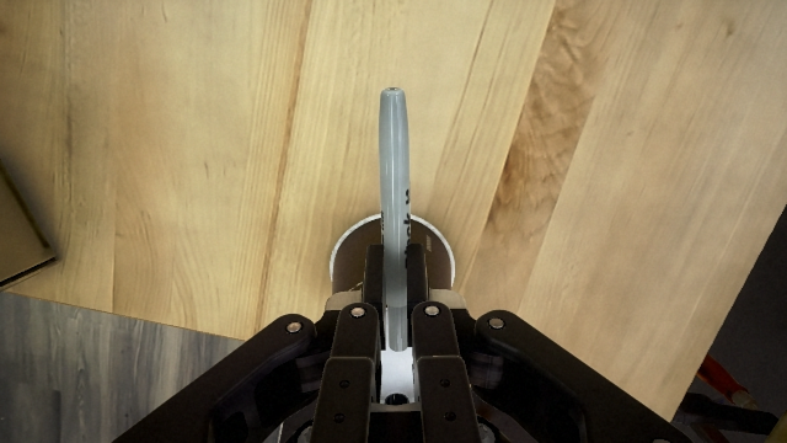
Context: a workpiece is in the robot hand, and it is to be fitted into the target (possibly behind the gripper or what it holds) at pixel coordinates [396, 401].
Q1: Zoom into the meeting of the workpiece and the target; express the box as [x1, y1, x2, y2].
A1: [300, 253, 490, 443]
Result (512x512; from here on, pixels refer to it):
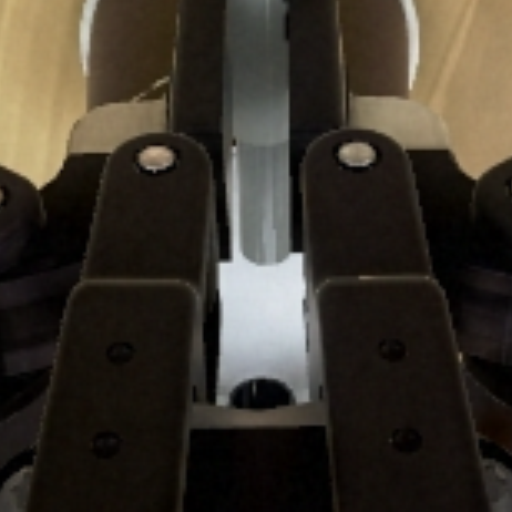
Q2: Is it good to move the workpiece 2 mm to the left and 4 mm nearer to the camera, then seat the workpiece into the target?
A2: Not yet. That move goes the wrong way. Tilt the workpiece's tail end 11° further from the camera, pivoting on its leading end. Move the workpiece 2 mm to the left and 4 mm further from the camera. Then slide it straight in.
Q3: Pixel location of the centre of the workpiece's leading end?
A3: [266, 245]
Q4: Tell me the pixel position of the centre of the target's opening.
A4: [261, 399]
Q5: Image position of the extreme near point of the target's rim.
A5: [262, 420]
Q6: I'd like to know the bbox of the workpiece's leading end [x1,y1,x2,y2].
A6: [239, 226, 293, 265]
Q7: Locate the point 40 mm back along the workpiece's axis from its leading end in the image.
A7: [262, 51]
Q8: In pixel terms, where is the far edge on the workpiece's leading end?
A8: [265, 226]
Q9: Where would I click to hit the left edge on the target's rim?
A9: [232, 401]
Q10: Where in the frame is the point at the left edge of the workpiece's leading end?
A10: [239, 246]
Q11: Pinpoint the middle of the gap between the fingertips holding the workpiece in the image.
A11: [261, 30]
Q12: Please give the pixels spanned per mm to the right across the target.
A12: 5.5
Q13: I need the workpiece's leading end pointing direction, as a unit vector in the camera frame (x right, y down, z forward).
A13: [0.02, 0.87, 0.49]
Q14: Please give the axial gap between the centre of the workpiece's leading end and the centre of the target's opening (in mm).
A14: 35 mm
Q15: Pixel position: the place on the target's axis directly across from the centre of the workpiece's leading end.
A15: [255, 231]
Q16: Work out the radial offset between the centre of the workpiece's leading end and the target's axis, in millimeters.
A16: 5 mm
